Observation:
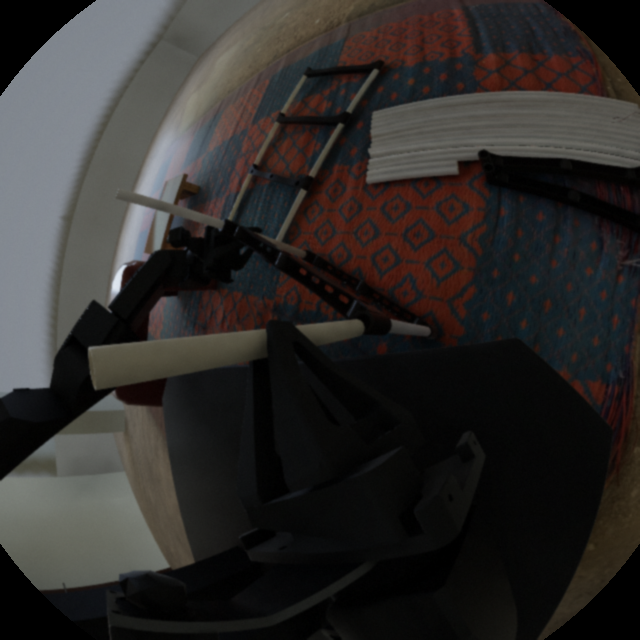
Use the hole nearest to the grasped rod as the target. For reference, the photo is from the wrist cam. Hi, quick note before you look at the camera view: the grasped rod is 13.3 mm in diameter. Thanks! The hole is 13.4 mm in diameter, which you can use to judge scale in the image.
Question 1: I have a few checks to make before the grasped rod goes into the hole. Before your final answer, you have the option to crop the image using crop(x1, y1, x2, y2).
crop(290, 270, 390, 370)
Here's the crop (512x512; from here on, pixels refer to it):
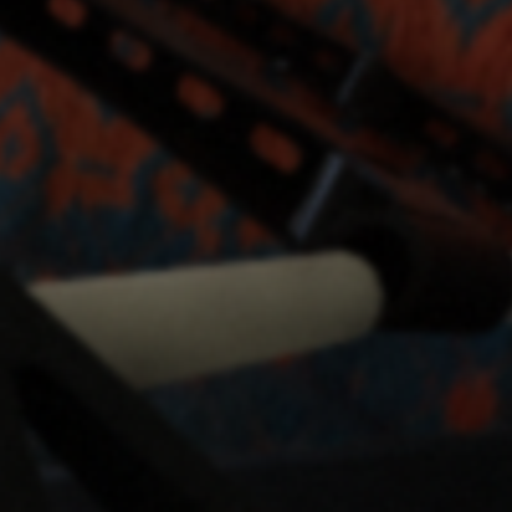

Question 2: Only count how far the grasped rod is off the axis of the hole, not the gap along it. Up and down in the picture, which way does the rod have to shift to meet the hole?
Up

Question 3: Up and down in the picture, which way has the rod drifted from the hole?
Down

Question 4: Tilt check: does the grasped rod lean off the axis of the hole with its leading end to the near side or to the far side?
Far side

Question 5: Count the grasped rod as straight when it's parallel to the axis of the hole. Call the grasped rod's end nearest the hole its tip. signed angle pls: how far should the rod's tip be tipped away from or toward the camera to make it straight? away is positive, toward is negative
-6°

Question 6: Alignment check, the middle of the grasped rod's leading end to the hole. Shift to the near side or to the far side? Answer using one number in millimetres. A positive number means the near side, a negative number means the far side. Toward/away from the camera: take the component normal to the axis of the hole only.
1

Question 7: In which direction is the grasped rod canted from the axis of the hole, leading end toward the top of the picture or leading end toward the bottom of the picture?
Up

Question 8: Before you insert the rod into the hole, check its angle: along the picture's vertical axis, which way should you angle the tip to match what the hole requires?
Down

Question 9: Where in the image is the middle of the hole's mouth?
(373, 267)

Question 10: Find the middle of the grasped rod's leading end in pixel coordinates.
(341, 296)

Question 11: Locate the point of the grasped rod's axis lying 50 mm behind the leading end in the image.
(159, 327)

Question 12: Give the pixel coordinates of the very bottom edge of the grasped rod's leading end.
(337, 340)

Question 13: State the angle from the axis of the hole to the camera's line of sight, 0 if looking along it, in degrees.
30°

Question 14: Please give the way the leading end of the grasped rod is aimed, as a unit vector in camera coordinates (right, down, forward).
[0.55, -0.05, 0.83]

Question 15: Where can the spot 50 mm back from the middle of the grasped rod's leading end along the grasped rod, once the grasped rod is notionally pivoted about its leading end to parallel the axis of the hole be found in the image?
(128, 271)

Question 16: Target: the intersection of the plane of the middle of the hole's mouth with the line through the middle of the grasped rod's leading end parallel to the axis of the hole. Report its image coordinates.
(362, 299)
